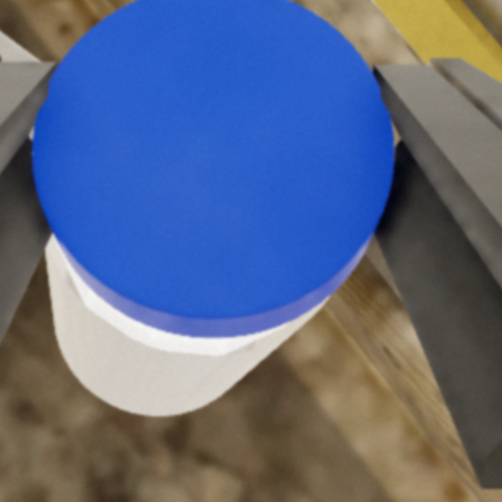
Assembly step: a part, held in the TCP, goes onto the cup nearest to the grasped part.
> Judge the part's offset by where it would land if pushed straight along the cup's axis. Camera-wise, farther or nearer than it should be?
Farther

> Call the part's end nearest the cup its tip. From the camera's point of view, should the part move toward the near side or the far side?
Toward the near side.

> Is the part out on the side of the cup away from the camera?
Yes

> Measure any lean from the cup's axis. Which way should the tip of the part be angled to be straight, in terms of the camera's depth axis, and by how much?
Toward the camera, 6°

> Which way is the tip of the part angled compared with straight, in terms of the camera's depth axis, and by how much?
Away from the camera, 6°

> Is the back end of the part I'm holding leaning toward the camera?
Yes.

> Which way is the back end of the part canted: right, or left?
It's canted left.
